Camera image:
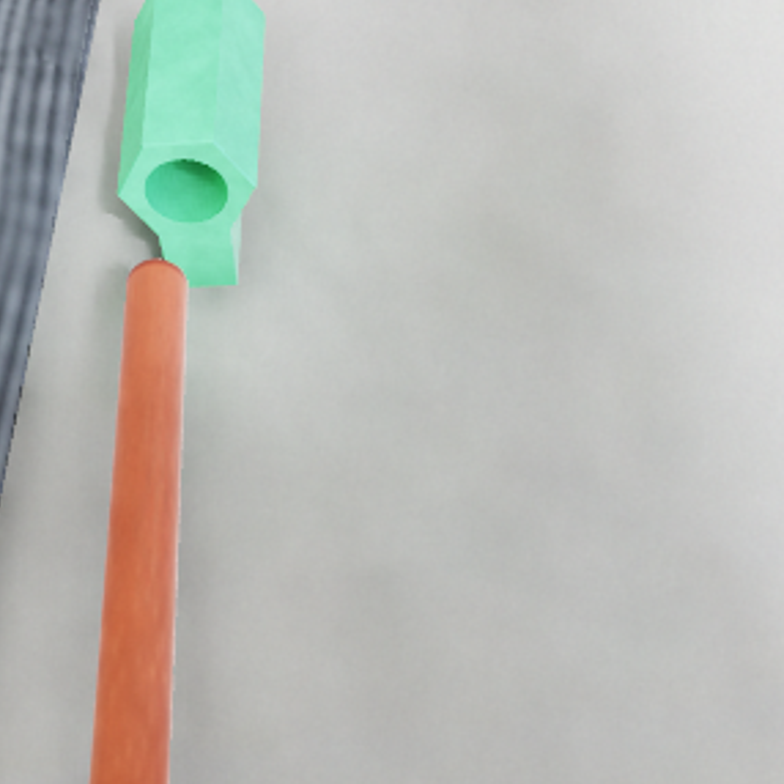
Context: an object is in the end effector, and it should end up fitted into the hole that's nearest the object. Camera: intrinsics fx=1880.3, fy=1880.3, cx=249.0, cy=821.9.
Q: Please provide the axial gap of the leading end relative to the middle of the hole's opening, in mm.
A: 22.4 mm
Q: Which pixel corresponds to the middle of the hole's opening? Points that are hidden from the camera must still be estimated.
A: (186, 191)
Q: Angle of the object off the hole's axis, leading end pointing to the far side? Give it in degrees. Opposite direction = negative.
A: 14
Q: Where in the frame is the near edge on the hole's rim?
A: (189, 159)
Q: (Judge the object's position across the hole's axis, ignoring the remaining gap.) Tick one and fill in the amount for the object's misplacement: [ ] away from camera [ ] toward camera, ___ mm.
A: Toward camera, 5.4 mm
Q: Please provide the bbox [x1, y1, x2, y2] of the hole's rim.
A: [144, 159, 228, 223]
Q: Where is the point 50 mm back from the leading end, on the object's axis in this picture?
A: (143, 532)
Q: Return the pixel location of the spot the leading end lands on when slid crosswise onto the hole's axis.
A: (177, 314)
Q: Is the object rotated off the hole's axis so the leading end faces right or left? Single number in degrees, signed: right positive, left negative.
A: -1
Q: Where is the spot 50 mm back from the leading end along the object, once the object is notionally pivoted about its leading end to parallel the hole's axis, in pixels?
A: (131, 600)
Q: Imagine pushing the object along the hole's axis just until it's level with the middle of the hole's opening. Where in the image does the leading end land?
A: (167, 160)
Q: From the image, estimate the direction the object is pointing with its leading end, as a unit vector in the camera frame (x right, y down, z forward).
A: [0.00, -0.76, 0.66]
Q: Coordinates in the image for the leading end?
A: (157, 283)
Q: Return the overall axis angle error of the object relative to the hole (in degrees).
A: 14 degrees
